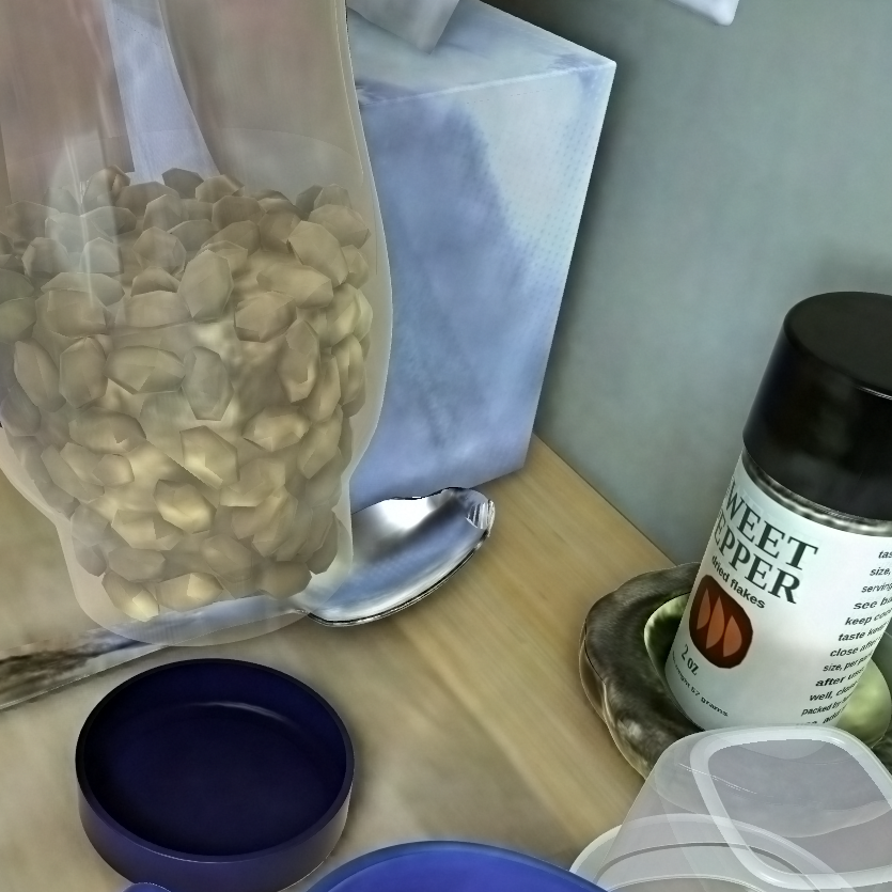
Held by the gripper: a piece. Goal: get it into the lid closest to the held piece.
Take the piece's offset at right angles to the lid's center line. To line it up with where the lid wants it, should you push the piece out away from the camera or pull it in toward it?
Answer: Pull in

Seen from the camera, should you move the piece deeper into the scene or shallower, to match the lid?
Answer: Shallower

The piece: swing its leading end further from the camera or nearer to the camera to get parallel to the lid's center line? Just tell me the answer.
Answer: Further

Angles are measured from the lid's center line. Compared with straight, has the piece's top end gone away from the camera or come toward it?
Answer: Away
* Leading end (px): (213, 562)
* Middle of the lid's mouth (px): (217, 752)
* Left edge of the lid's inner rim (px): (83, 747)
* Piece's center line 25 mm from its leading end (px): (197, 459)
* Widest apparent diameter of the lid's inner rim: 262 px
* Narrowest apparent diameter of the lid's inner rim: 192 px
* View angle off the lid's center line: 43°
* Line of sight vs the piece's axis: 58°
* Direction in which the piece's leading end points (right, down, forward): [0.06, 0.78, 0.62]
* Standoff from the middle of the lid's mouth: 48.1 mm
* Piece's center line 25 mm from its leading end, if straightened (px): (217, 466)
